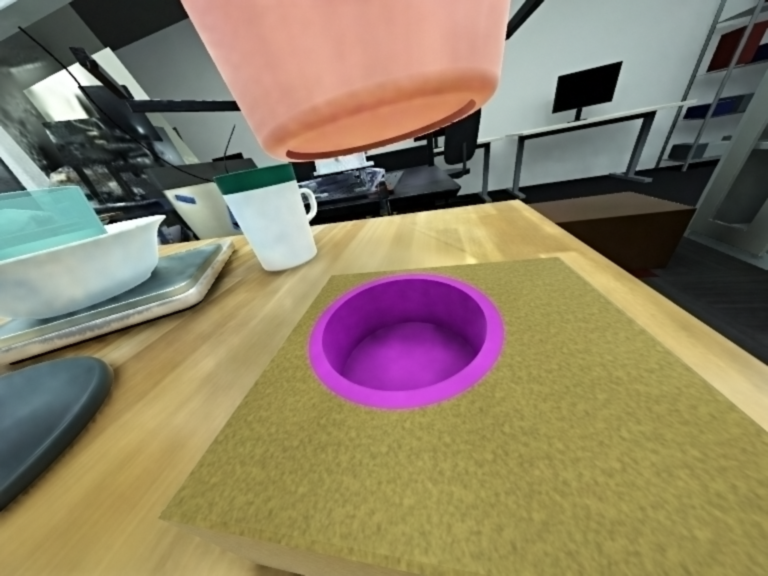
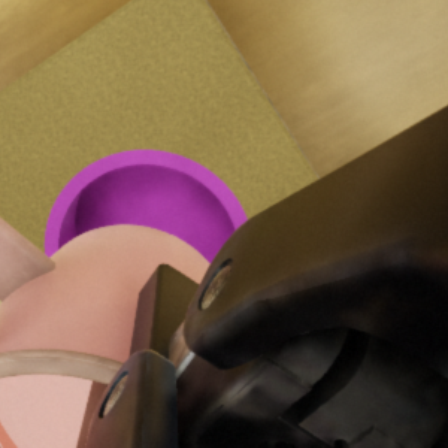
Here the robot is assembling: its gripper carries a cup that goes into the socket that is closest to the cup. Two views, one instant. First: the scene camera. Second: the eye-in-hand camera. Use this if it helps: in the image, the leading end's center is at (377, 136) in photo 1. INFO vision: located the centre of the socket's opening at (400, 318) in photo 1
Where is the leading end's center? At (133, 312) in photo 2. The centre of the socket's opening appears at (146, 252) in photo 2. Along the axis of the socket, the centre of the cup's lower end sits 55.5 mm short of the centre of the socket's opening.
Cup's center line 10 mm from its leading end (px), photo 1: (366, 77)
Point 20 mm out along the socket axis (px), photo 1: (392, 270)
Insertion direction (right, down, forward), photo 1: [0.17, 0.84, 0.51]
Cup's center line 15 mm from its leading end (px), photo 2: (122, 346)
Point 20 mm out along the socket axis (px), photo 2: (139, 275)
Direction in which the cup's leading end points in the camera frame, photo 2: [0.18, -0.31, 0.93]
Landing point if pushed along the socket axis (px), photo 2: (154, 237)
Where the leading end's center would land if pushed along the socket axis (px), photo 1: (407, 327)
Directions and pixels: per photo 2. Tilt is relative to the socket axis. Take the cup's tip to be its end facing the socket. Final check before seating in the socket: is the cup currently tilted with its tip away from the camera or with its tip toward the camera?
It is tilted with its tip 6° toward the camera.
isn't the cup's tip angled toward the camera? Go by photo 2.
yes
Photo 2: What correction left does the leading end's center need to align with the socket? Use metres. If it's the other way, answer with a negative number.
0.0010
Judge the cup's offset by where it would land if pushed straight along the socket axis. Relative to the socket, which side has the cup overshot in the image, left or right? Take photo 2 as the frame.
Right
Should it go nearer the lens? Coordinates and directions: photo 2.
No
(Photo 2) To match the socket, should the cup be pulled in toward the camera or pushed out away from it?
Pushed out
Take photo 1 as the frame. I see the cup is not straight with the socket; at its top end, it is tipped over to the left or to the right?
It is tipped to the left.
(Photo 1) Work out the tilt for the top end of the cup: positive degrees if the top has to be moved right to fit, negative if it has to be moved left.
+3°
